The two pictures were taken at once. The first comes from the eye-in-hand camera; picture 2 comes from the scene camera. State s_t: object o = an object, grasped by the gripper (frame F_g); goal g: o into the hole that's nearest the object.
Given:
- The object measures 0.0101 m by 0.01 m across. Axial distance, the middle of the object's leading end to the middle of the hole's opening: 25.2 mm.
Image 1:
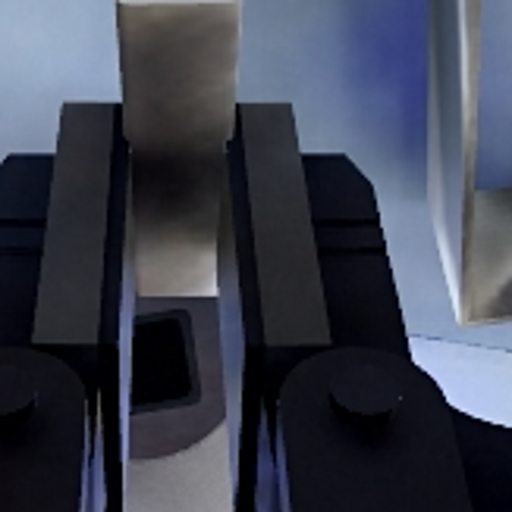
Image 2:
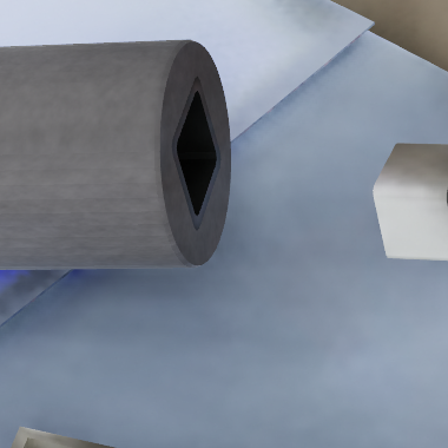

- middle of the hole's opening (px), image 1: [143, 362]
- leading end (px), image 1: [178, 256]
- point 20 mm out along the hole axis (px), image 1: [119, 296]
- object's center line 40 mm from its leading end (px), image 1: [177, 55]
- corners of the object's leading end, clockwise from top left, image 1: [134, 218], [220, 217], [223, 295], [134, 297]
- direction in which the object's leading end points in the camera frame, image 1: [0.01, 0.43, 0.90]
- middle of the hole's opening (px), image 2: [197, 153]
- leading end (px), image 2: [392, 200]
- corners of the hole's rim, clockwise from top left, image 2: [197, 86], [217, 158], [196, 220], [175, 147]
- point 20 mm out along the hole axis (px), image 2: [358, 149]
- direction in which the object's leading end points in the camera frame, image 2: [-0.93, -0.01, 0.38]
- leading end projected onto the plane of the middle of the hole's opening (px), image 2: [184, 203]
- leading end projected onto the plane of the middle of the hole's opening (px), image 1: [200, 344]
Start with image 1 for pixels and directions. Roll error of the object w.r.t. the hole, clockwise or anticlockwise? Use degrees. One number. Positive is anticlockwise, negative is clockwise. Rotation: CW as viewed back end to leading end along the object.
-6
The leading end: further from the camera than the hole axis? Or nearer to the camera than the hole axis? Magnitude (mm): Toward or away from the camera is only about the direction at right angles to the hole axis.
further, 0.1 mm
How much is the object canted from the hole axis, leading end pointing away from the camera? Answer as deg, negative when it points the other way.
+3
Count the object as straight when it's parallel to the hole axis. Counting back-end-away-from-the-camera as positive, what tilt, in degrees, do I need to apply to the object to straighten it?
3 degrees
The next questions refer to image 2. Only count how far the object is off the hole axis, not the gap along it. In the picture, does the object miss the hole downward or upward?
It misses downward in the picture.
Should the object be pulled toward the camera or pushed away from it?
pushed
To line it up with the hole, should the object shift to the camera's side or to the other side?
the other side
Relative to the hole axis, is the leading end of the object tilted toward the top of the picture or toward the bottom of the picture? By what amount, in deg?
up, 3°
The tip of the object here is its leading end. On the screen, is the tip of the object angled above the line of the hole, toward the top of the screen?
Yes
